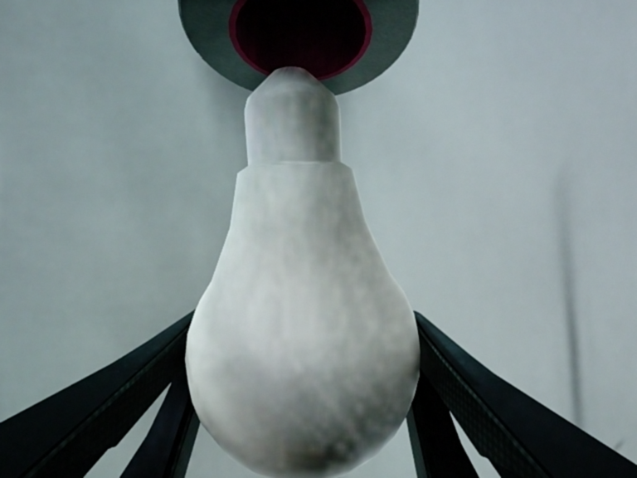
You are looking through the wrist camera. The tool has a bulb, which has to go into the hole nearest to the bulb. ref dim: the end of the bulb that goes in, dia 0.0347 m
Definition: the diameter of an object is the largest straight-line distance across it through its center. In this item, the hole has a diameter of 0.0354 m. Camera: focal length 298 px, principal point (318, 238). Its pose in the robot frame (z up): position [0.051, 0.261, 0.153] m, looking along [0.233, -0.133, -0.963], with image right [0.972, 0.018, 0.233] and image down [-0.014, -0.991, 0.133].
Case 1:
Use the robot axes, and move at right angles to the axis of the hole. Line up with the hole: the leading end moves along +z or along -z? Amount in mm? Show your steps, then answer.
Move right ≈ 3.2 mm, along [0.98, 0.04, 0.17]
Move farther from the camera ≈ 1.8 mm, along [0.18, -0.21, -0.96]
z: 3.2 × 0.17 + 1.8 × -0.96 = -1.2 mm
Answer: -z, 1.2 mm

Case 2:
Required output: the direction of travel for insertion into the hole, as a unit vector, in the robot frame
[0.00, 0.98, -0.21]

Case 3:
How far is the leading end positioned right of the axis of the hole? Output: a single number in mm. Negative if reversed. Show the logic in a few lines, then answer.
Leading end at (290, 74), hole at (301, 40)
Gap along the axis ≈ 11.4 mm
Pushed straight in, it lands at (289, 35)
Its miss has a component of 11.6 px left
Scale that way ≈ 3.63 px/mm
Offset = 11.6 / 3.63 = 3.2 mm
Answer: -3.2

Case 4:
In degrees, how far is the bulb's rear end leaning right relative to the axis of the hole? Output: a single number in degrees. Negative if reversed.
1

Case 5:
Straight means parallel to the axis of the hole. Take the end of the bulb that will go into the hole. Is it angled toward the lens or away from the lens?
Toward the lens

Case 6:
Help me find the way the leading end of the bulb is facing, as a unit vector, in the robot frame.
[-0.06, 1.00, -0.03]

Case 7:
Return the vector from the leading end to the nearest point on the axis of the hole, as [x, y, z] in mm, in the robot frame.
[3.5, -0.3, -1.2]

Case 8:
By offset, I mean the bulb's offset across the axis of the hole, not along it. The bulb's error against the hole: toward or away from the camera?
Toward

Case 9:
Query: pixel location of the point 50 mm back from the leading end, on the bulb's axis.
(300, 257)

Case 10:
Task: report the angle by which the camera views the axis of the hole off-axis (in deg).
52°
